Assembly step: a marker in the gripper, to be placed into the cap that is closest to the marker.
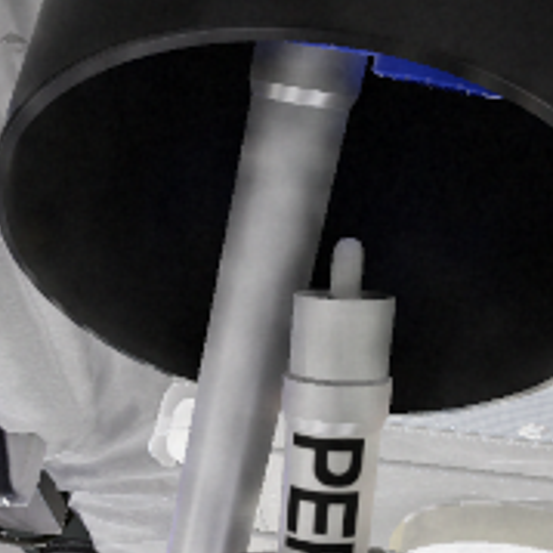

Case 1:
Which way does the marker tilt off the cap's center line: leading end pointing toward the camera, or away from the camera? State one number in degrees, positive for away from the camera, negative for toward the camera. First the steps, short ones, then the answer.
If it were straight, the marker would be seen about 96° from end-on
It's seen about 93° from end-on
Its rear end leans 96 - 93 = 3° toward the camera, so its leading end points away from the camera
Answer: 3
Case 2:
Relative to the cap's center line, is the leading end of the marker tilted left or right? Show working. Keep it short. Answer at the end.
Leading end at [349, 237]
30 mm back along its center line: [330, 452]
If it were straight, that would be at [292, 443]
The difference has a component of 39.4 px right
At about 6.85 px/mm, that's 39.4 / 6.85 = 5.8 mm
Its rear end leans asin(5.8 / 30) = 11° that way, so its leading end points left
Answer: left
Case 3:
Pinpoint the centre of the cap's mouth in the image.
[436, 86]
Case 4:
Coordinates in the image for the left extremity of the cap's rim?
[381, 74]
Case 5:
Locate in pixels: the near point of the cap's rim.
[437, 84]
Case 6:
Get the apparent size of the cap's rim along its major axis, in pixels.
114 px
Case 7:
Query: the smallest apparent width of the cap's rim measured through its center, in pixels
3 px
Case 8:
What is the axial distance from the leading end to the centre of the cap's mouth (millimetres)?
20.3 mm
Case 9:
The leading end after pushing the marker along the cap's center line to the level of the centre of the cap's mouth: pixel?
[395, 75]
